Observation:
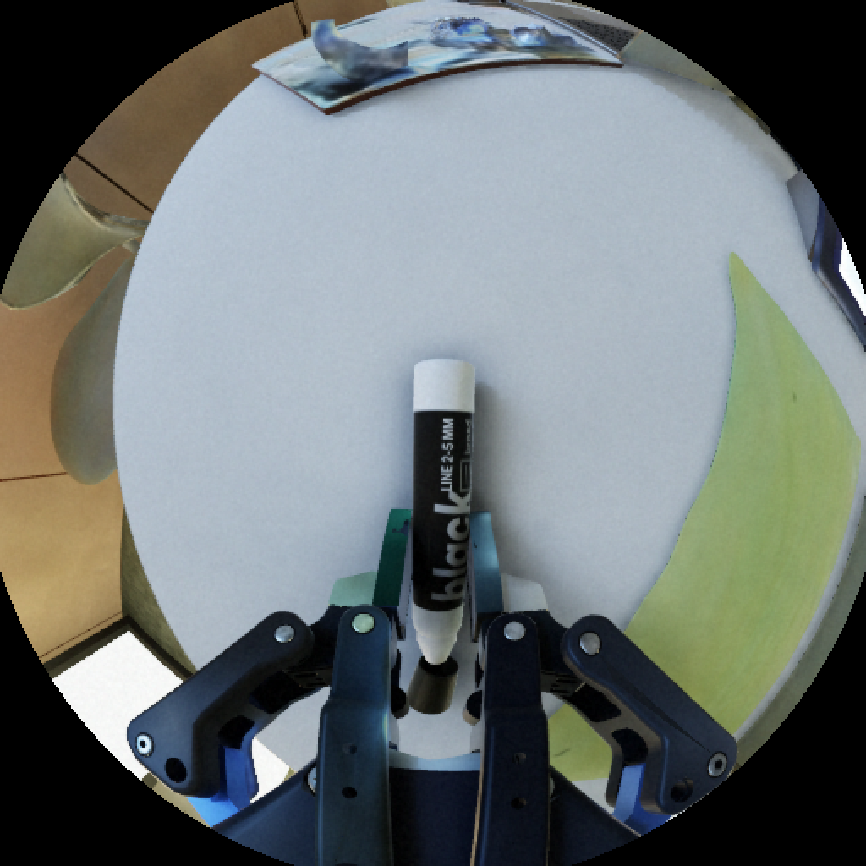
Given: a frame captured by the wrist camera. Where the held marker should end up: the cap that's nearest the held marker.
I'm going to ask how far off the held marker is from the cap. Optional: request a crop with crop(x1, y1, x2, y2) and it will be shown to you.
crop(380, 500, 560, 680)
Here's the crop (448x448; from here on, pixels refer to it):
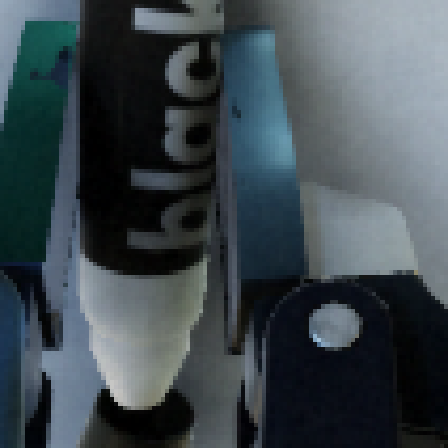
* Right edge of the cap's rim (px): [191, 419]
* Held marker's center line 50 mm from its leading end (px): [148, 103]
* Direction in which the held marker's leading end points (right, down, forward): [-0.02, 1.00, -0.01]
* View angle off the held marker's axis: 49 degrees
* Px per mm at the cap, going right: 6.4
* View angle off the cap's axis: 49 degrees
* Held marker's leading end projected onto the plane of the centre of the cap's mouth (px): [133, 408]
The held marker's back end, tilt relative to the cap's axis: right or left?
Left
